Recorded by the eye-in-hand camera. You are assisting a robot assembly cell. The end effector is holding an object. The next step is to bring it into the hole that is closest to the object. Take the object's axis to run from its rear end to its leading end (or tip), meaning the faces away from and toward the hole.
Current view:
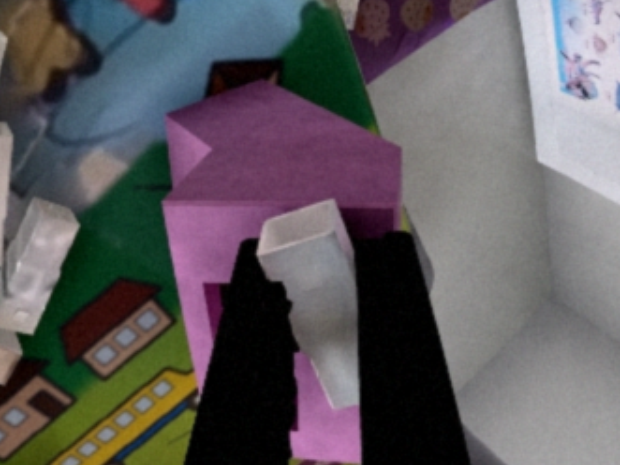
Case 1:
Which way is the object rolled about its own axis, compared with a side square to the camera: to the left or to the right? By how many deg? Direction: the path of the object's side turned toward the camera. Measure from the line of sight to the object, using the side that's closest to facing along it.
Left, 19 degrees
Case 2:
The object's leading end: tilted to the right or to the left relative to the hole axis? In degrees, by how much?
Left, 8 degrees
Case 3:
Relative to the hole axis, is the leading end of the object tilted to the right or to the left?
Left
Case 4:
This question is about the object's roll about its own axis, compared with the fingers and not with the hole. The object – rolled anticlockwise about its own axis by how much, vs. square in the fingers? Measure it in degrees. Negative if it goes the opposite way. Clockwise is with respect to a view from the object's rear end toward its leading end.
16
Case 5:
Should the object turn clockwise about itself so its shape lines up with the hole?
Yes
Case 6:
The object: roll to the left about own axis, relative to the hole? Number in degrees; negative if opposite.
17
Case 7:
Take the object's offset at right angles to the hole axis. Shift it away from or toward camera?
Away
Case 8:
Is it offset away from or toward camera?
Toward
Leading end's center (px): [332, 291]
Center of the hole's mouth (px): [255, 362]
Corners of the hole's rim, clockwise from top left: [202, 282], [289, 285], [301, 431], [228, 424]
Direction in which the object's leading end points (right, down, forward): [0.07, -0.51, 0.86]
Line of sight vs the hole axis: 42 degrees
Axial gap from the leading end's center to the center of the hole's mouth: 4.0 mm
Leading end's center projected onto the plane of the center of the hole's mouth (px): [336, 276]
